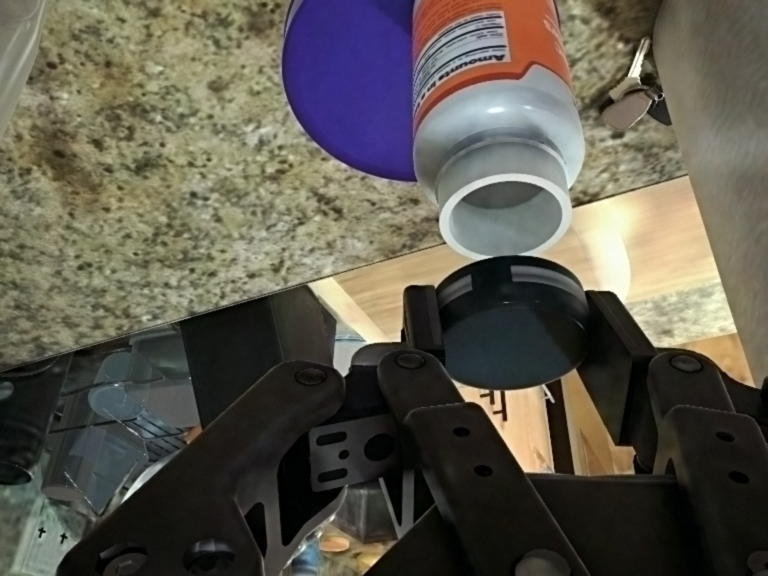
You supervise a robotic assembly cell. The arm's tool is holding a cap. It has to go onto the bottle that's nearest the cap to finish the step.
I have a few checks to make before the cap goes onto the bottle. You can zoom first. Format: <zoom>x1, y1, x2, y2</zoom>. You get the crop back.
<zoom>330, 30, 660, 360</zoom>
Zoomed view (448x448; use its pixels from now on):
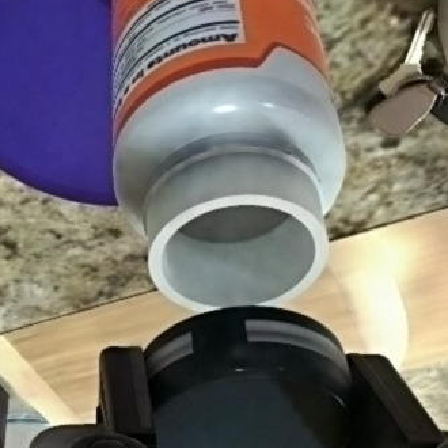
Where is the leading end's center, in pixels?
(237,374)
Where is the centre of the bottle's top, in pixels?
(237,259)
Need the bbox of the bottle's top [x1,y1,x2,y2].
[147, 194, 329, 315]
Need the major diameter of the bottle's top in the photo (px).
182 px
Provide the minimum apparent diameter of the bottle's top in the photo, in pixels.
118 px
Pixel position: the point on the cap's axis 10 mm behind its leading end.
(243,418)
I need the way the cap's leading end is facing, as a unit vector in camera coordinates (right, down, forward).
[0.01, -0.78, 0.63]
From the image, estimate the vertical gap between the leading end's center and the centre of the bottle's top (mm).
28.4 mm
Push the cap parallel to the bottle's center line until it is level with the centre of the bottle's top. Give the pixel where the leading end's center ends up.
(226,259)
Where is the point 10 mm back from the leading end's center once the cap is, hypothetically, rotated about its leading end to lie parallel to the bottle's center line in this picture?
(242,419)
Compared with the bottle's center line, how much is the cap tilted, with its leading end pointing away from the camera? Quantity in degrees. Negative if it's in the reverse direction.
+2.4
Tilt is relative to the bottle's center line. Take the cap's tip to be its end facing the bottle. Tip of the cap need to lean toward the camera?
Yes
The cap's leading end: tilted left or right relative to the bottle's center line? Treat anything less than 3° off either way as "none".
none
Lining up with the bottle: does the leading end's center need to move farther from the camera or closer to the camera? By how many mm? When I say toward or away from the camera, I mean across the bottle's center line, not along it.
farther, 0.5 mm
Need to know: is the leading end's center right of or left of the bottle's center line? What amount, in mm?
left, 2.2 mm
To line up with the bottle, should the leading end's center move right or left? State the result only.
right
